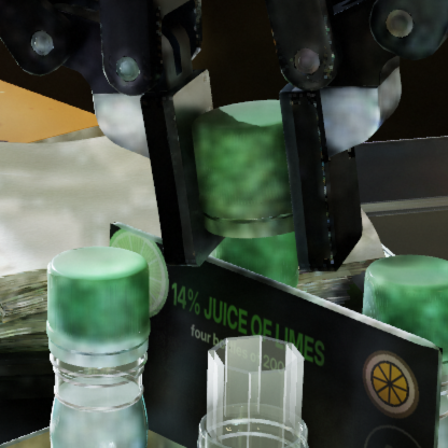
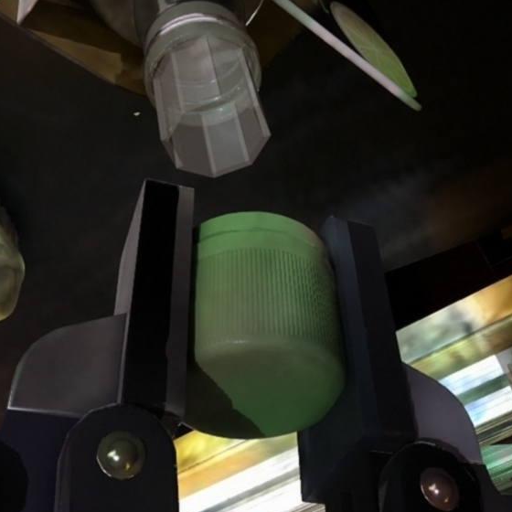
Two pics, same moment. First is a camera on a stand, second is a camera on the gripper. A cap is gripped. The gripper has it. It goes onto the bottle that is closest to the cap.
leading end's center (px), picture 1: [263, 218]
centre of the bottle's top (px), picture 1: [255, 354]
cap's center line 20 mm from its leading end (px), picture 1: [252, 127]
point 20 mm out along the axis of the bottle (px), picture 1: [258, 268]
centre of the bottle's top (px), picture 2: [216, 137]
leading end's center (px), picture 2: [249, 266]
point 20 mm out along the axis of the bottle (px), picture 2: [233, 214]
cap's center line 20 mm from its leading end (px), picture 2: [254, 379]
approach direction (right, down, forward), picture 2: [-0.20, -0.68, 0.70]
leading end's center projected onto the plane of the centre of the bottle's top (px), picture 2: [219, 137]
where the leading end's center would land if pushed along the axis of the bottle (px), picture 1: [258, 354]
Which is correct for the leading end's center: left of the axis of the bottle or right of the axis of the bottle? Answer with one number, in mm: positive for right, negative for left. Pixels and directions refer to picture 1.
1
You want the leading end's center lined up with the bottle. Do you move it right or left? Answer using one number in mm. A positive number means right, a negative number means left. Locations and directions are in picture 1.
-1
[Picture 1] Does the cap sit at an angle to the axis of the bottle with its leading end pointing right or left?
right
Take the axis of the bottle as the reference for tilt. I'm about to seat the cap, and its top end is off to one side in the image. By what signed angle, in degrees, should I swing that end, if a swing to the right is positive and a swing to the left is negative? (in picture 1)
8°
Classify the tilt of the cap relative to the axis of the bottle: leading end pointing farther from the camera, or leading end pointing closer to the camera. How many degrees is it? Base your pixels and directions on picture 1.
closer, 1 deg
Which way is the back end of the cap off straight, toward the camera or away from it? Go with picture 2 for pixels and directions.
Toward the camera, by 3°.
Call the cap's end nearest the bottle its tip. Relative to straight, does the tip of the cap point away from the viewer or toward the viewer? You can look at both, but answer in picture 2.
away
